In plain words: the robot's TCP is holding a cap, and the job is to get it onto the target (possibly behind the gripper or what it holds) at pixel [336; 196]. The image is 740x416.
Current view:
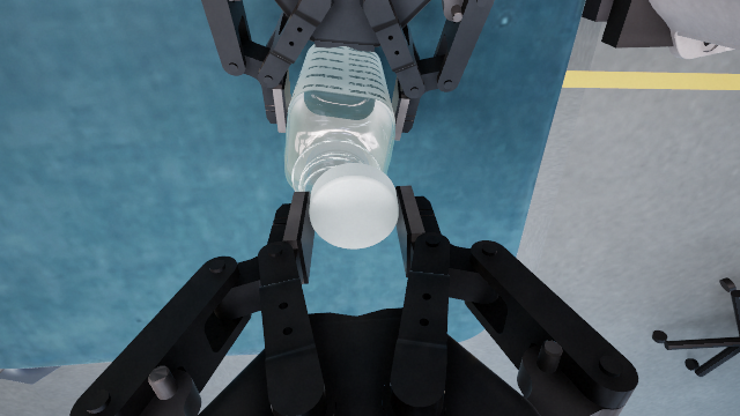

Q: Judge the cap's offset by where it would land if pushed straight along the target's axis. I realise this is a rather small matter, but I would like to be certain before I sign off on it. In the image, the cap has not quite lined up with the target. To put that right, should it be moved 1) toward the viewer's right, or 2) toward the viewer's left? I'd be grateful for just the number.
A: 2

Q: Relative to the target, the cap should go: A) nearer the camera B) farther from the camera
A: B

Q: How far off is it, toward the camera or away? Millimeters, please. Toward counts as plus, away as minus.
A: +1 mm
